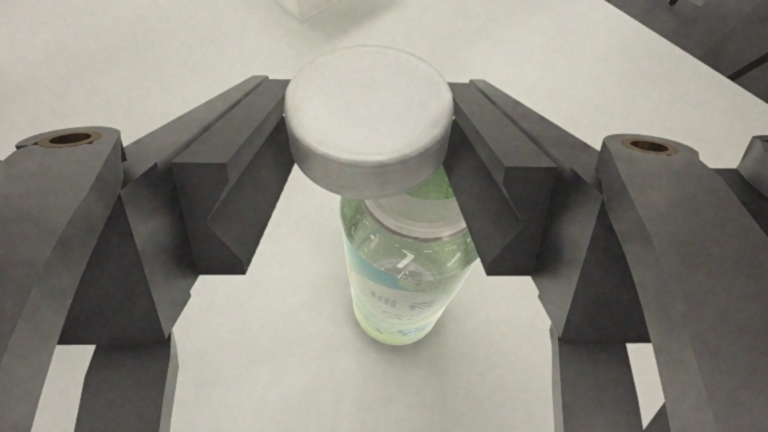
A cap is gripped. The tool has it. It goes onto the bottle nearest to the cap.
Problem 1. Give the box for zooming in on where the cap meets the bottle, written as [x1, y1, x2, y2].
[180, 0, 570, 390]
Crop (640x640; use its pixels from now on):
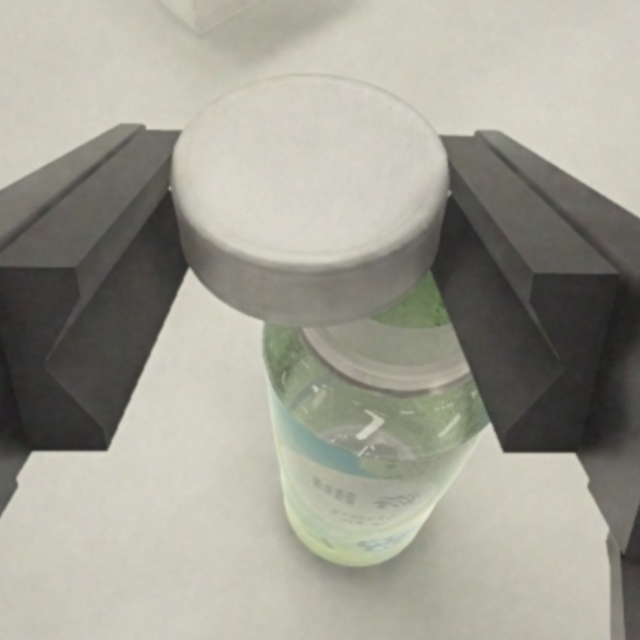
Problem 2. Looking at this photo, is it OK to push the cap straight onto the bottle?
No. Tilt the cap's tail end 6 degrees towards the camera, pivoting on its leading end. Shift the cap 16.5 mm right and 2.6 mm away from the camera. Then push it straight on.
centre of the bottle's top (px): x=410, y=245
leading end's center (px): x=310, y=221
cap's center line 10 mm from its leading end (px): x=310, y=173
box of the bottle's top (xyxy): [307, 164, 513, 338]
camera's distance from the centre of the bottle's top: 11.6 cm
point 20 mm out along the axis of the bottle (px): x=428, y=165
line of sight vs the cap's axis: 43 degrees
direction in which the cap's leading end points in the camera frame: [-0.03, 0.52, 0.85]
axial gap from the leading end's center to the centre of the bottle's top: 7.6 mm
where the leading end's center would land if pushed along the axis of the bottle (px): x=311, y=248
